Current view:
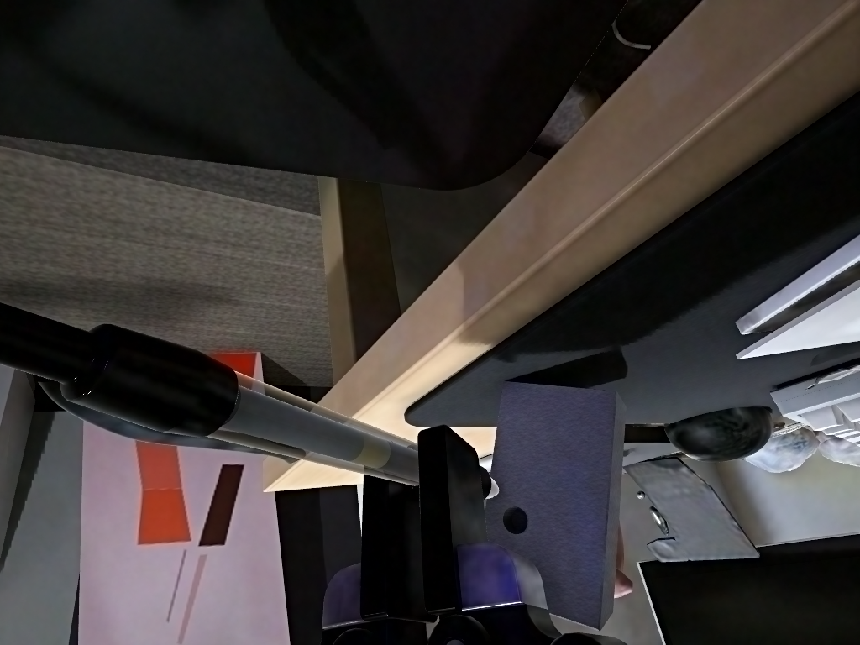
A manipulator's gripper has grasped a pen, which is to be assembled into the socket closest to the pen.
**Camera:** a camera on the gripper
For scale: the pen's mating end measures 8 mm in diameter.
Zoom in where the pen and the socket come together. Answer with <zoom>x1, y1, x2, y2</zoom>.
<zoom>400, 420, 560, 580</zoom>
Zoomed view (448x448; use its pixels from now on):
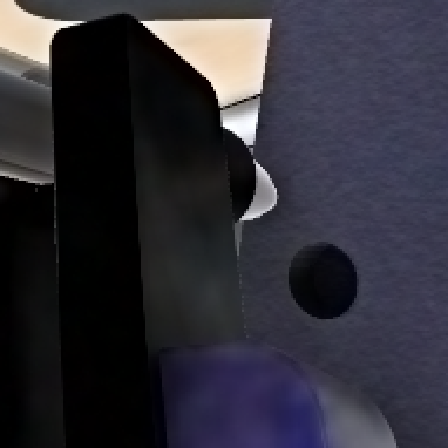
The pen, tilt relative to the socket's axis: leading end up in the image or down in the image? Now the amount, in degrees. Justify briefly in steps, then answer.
Leading end at (263, 195)
50 mm back along its center line: (76, 136)
If it were straight, that would be at (73, 179)
The difference has a component of 43.0 px up in the image
At about 11.58 px/mm, that's 43.0 / 11.58 = 3.7 mm
Its rear end leans asin(3.7 / 50) = 4° that way, so its leading end points down in the image
Final answer: 4° down
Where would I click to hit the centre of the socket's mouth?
(322, 280)
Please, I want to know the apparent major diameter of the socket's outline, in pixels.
79
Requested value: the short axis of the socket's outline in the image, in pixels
68
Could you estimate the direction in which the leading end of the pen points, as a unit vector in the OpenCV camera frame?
[0.45, 0.40, 0.80]
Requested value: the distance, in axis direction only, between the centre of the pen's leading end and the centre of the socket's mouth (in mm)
25.2
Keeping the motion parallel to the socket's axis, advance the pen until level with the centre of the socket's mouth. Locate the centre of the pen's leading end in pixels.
(325, 201)
